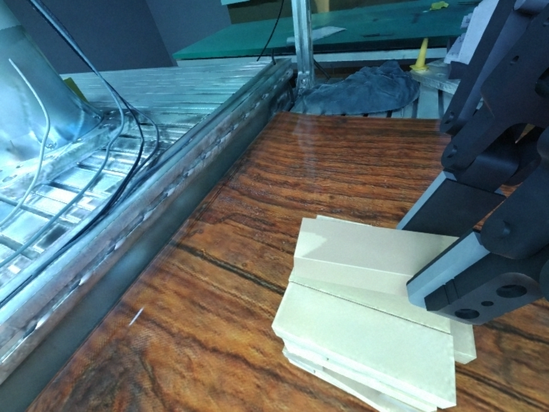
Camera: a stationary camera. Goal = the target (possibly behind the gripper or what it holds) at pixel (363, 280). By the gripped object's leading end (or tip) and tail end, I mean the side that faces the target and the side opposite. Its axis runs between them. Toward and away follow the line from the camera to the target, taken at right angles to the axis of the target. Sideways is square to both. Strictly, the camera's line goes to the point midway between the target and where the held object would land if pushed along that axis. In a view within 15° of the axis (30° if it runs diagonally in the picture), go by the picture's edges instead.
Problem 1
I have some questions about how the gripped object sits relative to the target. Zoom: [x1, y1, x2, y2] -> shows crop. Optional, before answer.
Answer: [230, 110, 530, 410]
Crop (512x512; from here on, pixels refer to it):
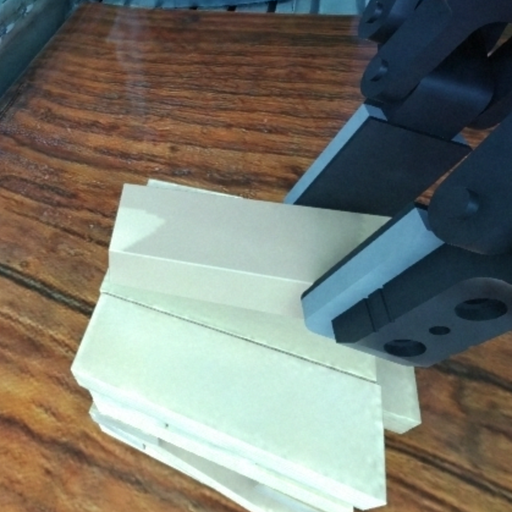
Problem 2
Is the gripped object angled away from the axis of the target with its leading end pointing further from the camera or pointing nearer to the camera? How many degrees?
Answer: nearer, 7.3°
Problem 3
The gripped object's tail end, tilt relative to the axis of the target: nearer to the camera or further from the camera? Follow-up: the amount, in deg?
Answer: further, 7.3°
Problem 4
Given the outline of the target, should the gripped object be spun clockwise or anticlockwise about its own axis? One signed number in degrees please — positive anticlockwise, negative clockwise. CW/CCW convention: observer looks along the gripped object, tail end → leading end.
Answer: -10.2
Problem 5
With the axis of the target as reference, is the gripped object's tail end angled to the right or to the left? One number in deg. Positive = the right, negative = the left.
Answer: 3.3
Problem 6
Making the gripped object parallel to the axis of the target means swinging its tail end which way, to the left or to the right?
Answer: left
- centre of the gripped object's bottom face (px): (251, 269)
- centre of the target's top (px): (228, 291)
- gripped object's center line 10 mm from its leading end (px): (260, 247)
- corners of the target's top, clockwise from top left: (124, 227), (375, 291), (379, 383), (97, 290)
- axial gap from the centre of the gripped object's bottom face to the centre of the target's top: 14.1 mm
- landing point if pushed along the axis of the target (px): (245, 293)
